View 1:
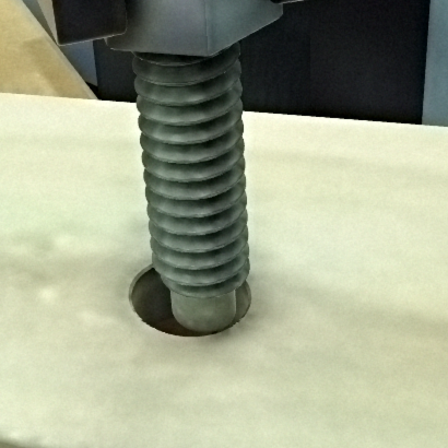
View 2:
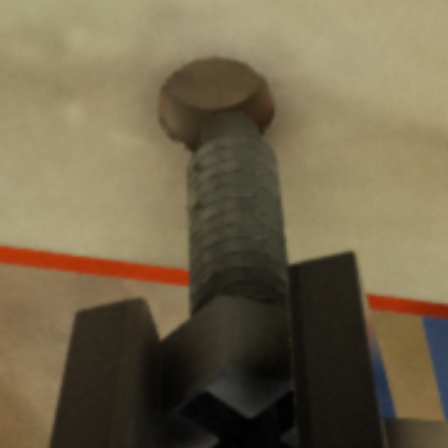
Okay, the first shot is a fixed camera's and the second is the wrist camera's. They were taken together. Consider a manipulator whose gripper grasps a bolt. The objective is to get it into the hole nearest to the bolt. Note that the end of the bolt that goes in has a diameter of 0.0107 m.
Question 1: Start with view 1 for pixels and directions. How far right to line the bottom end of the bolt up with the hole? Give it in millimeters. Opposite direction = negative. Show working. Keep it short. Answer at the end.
Leading end at (204, 313), hole at (189, 294)
Gap along the axis ≈ 0.4 mm
Pushed straight in, it lands at (204, 315)
Its miss has a component of 13.9 px right
Scale that way ≈ 8.49 px/mm
Offset = 13.9 / 8.49 = 1.6 mm
Answer: -1.6
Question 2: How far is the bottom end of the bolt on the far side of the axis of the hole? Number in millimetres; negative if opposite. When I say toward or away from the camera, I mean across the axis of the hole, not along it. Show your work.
View 1: leading end at (204, 313), hole at (189, 294)
View 2: leading end at (230, 133), hole at (216, 107)
Let g be the gap along the axis, d the offset away from view 1's camera, and s the offset to the right in view 1
s ≈ 1.6 mm
In view 1 it looks -2.2 mm out along the axis: 0.74 g + 0.67 d - 0.01 s = -2.2
In view 2 it looks 3.3 mm out along the axis: 0.56 g - 0.83 d + 0.02 s = 3.3
Solving: g = 0.4 mm, d = -3.7 mm
Answer: -3.7
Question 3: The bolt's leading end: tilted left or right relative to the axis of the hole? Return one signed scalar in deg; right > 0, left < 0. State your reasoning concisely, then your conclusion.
Leading end at (204, 313)
30 mm back along its center line: (188, 103)
If it were straight, that would be at (191, 104)
The difference has a component of 3.0 px left
At about 9.69 px/mm, that's 3.0 / 9.69 = 0.3 mm
Its back end leans asin(0.3 / 30) = 1° that way, so its leading end points right
Answer: 1
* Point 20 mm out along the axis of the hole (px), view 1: (180, 163)
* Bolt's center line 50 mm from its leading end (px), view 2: (249, 429)
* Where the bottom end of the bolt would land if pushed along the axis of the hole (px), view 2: (230, 131)
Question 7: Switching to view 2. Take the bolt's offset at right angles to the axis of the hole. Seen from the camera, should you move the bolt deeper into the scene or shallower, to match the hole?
Shallower
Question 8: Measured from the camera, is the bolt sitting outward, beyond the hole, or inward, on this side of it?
Outward
